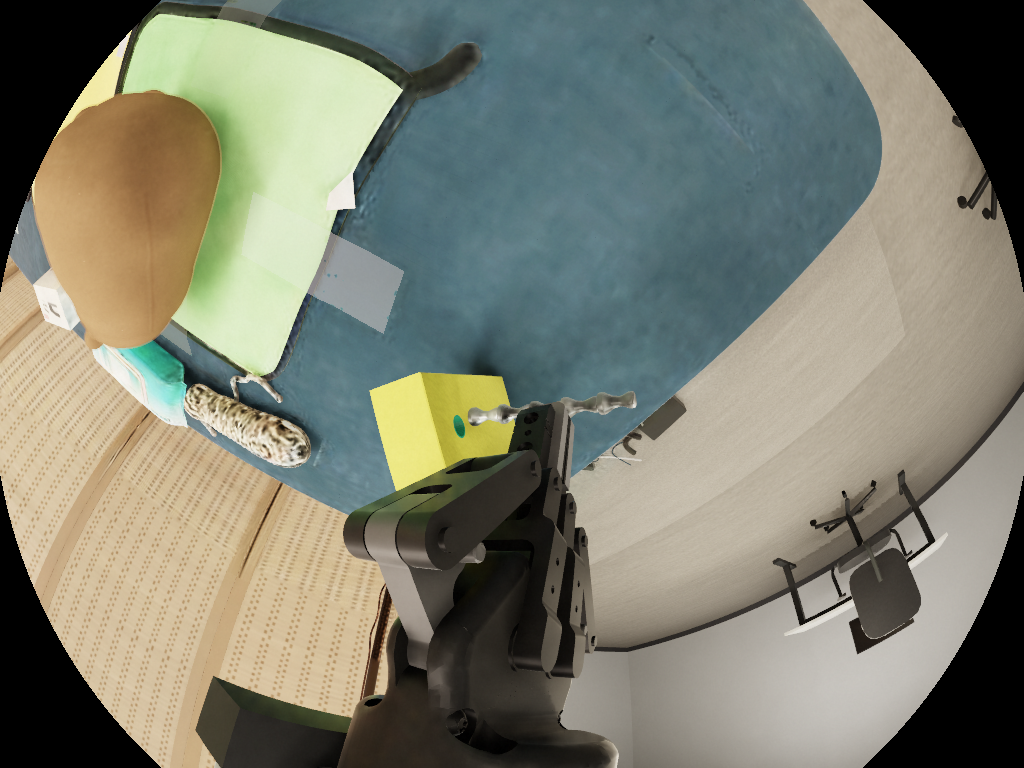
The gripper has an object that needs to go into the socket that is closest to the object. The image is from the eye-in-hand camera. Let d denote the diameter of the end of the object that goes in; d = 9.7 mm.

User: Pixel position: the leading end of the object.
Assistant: (472, 417)
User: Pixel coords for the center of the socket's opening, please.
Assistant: (459, 426)
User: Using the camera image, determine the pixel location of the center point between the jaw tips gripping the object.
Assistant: (545, 427)
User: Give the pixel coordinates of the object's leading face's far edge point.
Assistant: (477, 415)
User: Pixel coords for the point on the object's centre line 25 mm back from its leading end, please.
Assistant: (514, 412)
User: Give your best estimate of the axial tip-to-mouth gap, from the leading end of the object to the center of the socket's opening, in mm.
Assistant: 7.4
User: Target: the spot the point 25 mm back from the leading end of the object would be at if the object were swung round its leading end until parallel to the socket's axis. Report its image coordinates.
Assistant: (517, 404)
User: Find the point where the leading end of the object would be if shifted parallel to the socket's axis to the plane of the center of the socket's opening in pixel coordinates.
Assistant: (460, 420)
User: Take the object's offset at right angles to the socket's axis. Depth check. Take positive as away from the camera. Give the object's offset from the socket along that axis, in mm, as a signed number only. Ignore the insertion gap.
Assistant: +2.9
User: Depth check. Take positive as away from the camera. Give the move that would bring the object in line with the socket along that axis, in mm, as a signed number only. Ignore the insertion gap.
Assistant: -2.9
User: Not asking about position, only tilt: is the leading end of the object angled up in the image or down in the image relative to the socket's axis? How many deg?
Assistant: 8° up
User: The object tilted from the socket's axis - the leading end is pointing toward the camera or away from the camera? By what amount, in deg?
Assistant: 12° away
